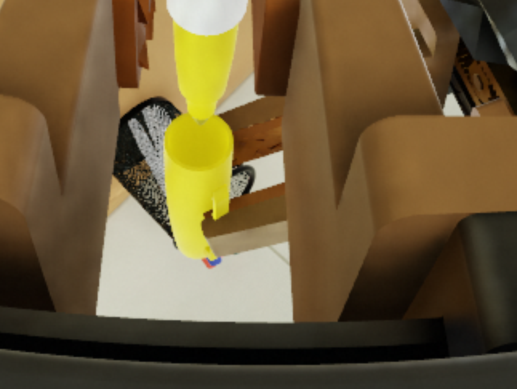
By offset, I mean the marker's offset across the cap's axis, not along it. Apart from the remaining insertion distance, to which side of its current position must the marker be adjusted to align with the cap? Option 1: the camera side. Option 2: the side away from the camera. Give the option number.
1
